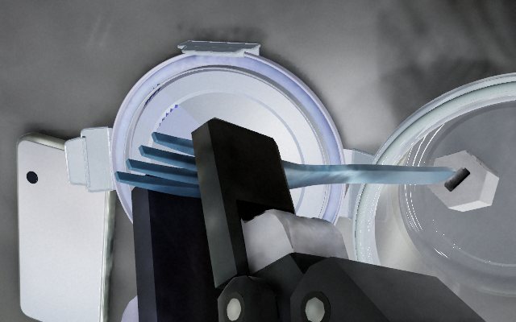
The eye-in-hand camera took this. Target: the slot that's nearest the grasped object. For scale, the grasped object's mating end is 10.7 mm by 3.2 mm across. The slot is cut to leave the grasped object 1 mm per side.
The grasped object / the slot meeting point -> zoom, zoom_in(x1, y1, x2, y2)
zoom_in(400, 140, 500, 240)
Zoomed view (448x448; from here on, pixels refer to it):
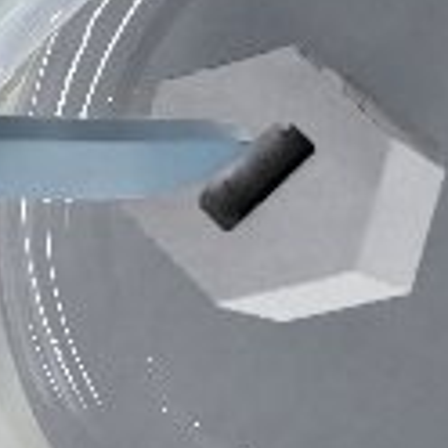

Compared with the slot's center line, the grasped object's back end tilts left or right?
left

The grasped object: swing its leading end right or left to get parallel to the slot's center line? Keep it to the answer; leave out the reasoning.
left

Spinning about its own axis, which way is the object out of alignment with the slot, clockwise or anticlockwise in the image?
It's out clockwise.

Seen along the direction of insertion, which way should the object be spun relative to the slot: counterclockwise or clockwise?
It should be spun counterclockwise.

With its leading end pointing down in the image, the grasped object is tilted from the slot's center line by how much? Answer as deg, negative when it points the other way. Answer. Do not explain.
-4.6

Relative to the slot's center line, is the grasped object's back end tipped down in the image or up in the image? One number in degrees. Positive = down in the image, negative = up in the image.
4.6
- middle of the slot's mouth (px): (254, 174)
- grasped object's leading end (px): (219, 157)
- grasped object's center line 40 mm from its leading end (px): (32, 150)
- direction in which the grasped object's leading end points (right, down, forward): [0.66, 0.03, 0.75]

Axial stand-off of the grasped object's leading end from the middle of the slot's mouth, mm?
Can't tell exactly from nearly end-on: probably 7 to 36 mm. A side view would settle it.
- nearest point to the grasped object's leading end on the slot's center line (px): (216, 156)
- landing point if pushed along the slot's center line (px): (258, 174)
